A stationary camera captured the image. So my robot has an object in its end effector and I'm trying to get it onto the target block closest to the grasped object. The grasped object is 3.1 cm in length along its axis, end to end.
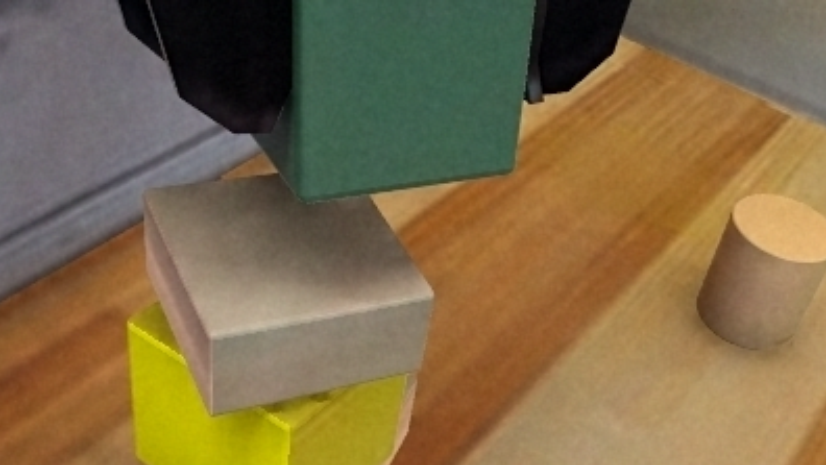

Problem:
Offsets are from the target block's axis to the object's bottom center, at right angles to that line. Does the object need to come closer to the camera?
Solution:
Yes.
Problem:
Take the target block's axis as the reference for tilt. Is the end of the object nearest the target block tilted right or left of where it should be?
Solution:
right
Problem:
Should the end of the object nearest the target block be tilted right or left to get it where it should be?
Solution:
left
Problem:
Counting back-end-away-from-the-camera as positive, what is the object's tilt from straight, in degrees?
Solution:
8 degrees
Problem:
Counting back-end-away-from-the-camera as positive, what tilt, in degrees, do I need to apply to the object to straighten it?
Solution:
-8 degrees
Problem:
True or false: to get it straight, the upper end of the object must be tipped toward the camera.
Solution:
True
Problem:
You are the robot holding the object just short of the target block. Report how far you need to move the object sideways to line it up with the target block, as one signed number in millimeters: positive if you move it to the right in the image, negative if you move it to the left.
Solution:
-8.4 mm
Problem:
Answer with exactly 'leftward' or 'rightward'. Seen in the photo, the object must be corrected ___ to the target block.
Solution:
leftward
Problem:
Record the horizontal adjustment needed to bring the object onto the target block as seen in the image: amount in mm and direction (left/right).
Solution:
8.4 mm left
